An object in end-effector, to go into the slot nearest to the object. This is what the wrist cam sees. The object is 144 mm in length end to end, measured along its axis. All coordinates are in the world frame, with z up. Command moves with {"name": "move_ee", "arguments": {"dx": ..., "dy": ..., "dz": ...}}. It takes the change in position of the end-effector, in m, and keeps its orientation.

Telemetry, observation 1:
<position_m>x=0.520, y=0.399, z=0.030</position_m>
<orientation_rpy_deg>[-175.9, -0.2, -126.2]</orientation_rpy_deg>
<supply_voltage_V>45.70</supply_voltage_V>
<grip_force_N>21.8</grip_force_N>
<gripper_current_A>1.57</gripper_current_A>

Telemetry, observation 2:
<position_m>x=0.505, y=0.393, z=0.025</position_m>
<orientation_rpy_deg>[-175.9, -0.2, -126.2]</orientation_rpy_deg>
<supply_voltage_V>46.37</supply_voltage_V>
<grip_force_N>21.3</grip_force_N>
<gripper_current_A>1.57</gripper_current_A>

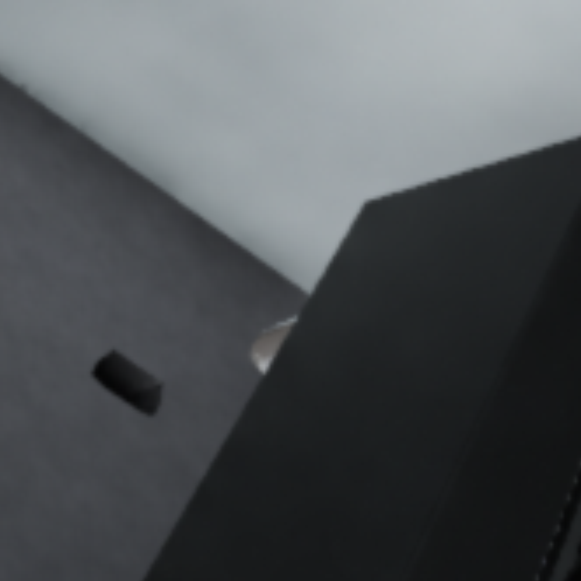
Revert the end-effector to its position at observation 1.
{"name": "move_ee", "arguments": {"dx": 0.015, "dy": 0.006, "dz": 0.005}}
